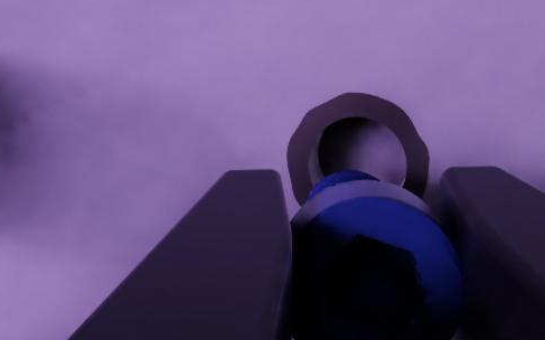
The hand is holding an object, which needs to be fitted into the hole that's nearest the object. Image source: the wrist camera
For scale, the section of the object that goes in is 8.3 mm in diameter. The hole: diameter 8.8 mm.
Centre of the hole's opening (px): (357,165)
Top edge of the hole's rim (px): (357,116)
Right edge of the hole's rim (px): (407,166)
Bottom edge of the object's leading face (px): (349,263)
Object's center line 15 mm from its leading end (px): (360,246)
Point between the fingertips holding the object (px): (342,236)
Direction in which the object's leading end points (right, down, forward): [0.05, -0.01, 1.00]
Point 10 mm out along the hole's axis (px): (349,178)

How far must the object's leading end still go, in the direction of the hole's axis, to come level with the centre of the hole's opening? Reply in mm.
Hard to tell from nearly end-on: about 0 to 9 mm. A look from the side would help.
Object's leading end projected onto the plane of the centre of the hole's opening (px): (353,208)

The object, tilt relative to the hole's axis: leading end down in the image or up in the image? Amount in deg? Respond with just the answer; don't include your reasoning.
1° up

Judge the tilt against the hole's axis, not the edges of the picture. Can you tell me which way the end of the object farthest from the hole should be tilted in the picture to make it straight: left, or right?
Left

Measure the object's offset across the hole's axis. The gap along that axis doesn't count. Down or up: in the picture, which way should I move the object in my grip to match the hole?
up

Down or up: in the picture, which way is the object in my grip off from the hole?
down
